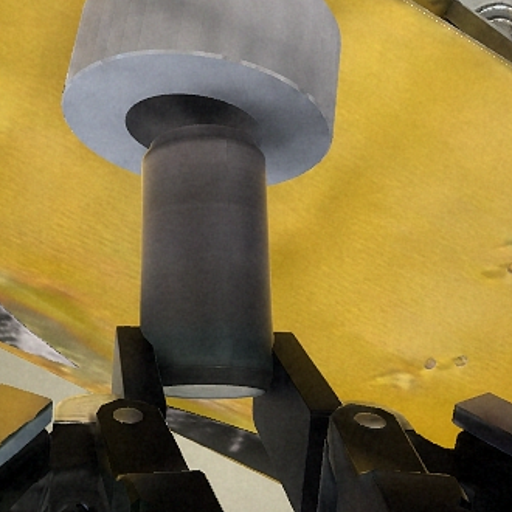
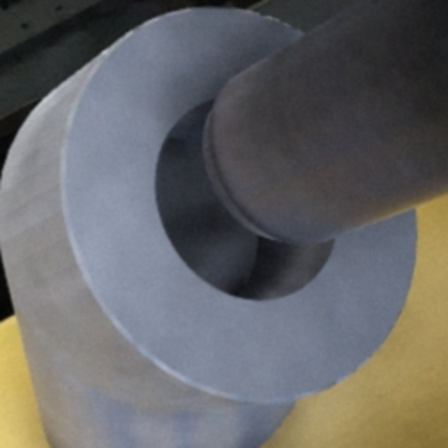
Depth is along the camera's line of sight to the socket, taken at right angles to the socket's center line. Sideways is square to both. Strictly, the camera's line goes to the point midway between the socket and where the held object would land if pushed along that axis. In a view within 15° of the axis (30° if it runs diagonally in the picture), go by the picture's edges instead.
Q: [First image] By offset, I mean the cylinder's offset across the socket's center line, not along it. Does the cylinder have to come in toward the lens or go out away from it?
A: out

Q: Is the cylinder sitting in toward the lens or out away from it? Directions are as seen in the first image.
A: in

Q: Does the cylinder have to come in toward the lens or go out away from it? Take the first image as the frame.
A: out

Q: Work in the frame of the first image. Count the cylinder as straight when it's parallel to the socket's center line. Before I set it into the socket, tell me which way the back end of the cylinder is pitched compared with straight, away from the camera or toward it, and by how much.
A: Away from the camera by 2.7°

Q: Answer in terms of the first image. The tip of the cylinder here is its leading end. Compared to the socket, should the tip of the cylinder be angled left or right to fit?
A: Right.

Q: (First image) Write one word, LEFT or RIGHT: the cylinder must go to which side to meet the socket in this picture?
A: LEFT

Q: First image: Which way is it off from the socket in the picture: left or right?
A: Right

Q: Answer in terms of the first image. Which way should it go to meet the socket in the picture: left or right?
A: Left
